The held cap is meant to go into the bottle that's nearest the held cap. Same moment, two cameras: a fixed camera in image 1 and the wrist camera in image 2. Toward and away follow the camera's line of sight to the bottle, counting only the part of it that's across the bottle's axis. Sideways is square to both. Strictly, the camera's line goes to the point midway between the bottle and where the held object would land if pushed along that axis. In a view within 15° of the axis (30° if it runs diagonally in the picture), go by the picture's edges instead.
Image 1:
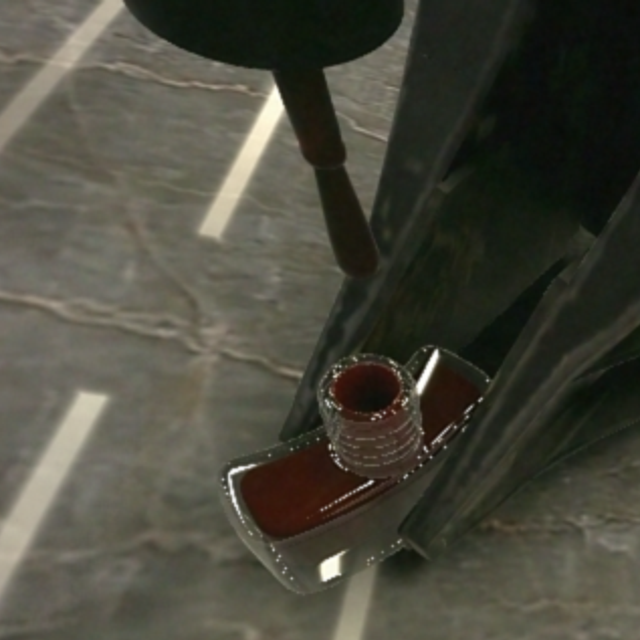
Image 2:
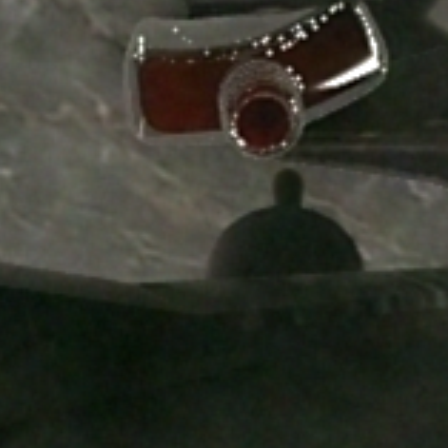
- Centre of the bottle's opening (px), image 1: [367, 387]
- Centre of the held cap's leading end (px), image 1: [360, 268]
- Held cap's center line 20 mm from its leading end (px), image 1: [296, 70]
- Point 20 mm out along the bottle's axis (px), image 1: [344, 280]
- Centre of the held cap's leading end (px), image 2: [287, 179]
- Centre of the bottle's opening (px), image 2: [263, 123]
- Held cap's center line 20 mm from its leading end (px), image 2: [285, 255]
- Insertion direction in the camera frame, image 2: [-0.09, -0.48, 0.87]
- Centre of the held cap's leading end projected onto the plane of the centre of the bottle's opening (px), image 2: [275, 122]
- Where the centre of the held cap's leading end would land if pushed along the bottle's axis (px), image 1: [380, 382]
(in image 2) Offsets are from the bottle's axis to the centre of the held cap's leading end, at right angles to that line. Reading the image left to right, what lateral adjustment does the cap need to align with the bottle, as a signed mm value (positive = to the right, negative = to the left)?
-2 mm
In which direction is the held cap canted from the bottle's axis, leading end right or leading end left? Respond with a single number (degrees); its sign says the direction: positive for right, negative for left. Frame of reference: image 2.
+5.4
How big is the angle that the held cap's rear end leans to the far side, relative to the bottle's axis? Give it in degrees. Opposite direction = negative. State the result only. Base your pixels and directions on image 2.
-1.3
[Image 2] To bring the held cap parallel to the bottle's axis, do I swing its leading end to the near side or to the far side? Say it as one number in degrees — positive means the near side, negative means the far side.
+1.3
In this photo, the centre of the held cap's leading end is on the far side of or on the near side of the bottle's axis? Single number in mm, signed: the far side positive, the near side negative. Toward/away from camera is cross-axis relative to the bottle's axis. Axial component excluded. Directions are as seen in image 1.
+1
